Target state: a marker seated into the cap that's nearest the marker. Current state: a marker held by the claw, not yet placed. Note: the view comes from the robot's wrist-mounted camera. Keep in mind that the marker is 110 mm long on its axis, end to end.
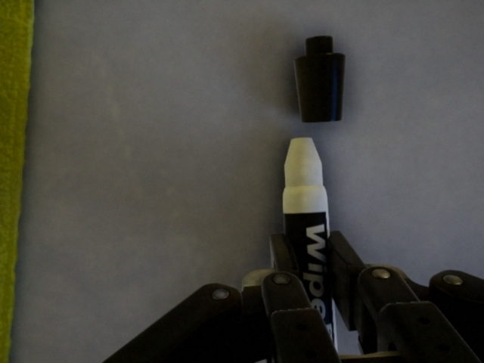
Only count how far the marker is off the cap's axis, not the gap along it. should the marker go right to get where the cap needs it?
yes
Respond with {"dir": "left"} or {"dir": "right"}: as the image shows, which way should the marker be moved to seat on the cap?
{"dir": "right"}
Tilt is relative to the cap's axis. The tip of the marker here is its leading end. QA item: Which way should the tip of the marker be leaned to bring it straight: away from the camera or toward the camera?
The tip should be leaned 12° toward the camera.
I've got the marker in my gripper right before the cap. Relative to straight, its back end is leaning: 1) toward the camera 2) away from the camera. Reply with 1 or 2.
1
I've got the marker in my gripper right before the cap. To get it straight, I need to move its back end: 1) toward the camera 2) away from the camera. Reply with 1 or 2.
2
